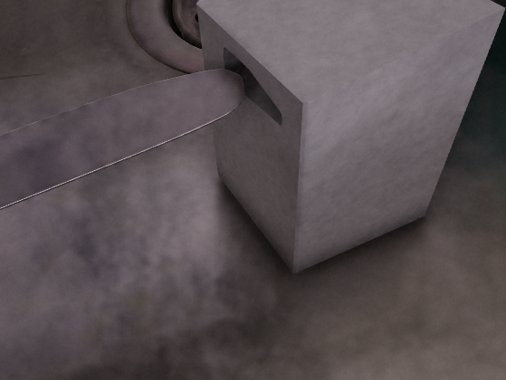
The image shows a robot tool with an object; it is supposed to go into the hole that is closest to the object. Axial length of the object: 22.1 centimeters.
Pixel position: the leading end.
(243, 79)
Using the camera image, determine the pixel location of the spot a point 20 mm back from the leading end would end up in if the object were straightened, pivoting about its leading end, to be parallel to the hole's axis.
(140, 129)
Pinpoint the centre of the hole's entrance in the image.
(250, 86)
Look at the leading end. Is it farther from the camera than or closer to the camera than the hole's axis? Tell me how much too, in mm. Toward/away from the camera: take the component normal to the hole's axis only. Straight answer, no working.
0.9 mm farther
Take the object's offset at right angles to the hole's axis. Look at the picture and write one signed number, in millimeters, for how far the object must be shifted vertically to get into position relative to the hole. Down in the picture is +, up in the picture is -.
+1.7 mm
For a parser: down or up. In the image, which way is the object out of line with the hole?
up
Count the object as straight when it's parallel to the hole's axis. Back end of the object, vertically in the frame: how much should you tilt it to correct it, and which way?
4°, down
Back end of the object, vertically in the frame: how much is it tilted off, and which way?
4°, up
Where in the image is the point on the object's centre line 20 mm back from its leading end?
(137, 121)
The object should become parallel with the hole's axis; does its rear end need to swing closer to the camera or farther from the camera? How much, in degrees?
1° closer
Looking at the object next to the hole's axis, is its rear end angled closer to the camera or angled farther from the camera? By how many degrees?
1° farther
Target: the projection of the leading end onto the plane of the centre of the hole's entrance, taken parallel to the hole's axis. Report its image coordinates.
(245, 78)
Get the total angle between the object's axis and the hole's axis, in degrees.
5
